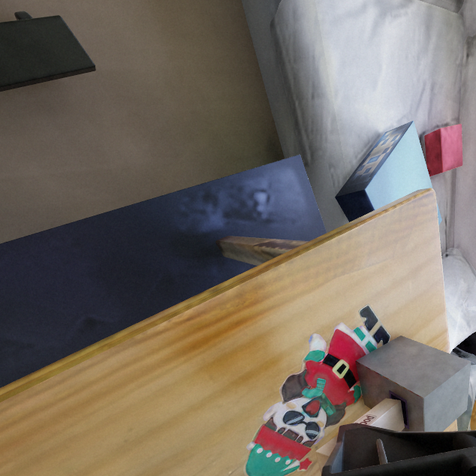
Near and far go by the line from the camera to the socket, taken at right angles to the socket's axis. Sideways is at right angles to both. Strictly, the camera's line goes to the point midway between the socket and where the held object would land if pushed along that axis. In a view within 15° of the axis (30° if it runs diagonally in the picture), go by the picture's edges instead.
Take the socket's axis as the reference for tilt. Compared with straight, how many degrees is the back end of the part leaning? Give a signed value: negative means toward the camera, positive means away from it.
-18°
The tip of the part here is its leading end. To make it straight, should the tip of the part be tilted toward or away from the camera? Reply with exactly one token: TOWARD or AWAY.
TOWARD
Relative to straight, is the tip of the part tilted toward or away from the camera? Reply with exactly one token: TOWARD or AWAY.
AWAY
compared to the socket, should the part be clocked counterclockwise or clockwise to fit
clockwise
